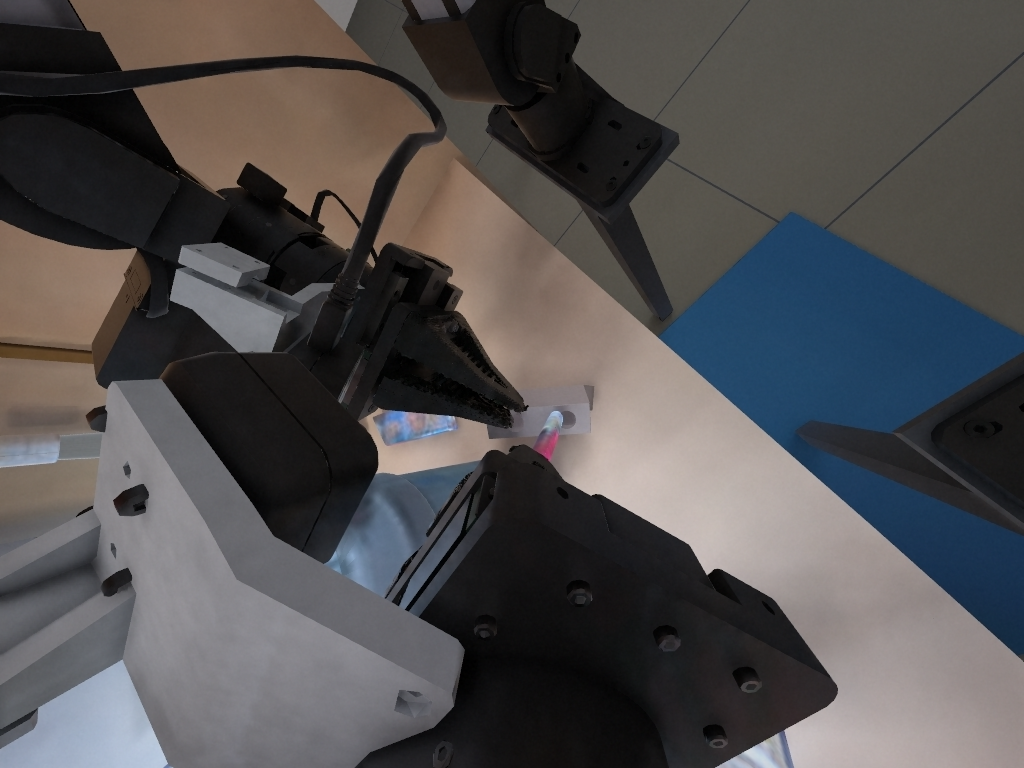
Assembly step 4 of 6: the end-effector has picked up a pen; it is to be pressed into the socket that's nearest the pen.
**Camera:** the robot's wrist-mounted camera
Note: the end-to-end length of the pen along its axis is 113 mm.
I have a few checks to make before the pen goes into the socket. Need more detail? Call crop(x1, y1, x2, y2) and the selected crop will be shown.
crop(510, 380, 610, 480)
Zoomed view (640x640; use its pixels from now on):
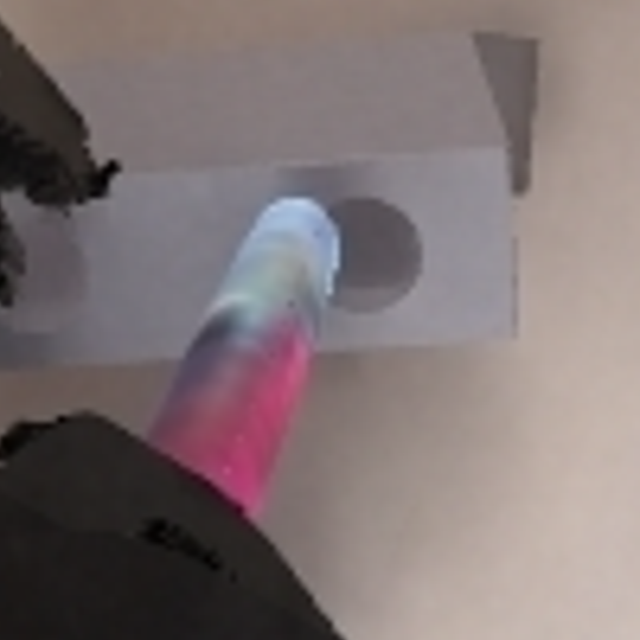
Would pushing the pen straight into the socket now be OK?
Not yet. Tilt the pen's back end 8° right and 7° away from the camera, pivoting on its leading end. Shift the pen 5.9 mm right and 6.3 mm away from the camera. Then guide it straight in.
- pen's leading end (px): [307, 215]
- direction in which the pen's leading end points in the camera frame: [0.26, -0.21, 0.94]
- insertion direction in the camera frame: [0.10, -0.32, 0.94]
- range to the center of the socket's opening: 24.7 cm
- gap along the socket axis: 0.7 mm
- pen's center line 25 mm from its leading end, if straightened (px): [316, 311]
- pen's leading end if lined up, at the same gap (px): [362, 258]
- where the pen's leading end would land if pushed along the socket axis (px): [307, 213]
